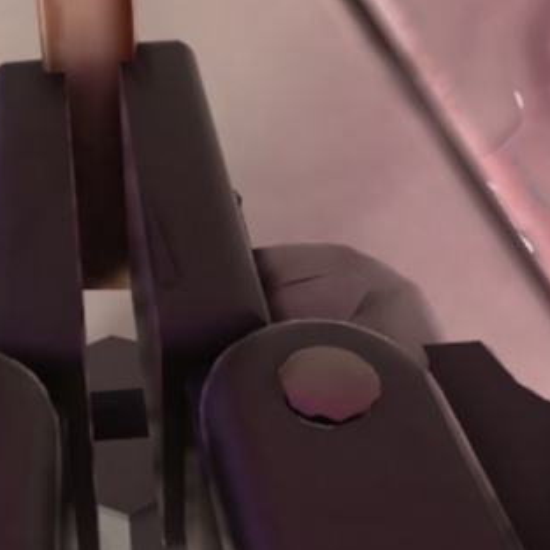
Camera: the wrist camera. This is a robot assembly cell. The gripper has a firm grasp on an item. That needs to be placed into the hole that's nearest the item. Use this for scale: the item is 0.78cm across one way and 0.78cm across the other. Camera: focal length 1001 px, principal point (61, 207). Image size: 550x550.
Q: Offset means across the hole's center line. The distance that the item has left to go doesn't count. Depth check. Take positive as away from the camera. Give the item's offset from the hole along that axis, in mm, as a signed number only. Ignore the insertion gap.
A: -5.9
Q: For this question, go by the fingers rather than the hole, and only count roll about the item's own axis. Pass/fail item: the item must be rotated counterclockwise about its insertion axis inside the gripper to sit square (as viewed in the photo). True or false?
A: True
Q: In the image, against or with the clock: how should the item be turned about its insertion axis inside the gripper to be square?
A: against the clock
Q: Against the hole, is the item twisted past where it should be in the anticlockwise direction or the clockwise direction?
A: clockwise
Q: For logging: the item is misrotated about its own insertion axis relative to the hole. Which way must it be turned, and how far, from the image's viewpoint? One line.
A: counterclockwise 7 degrees
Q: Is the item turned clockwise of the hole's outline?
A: Yes.
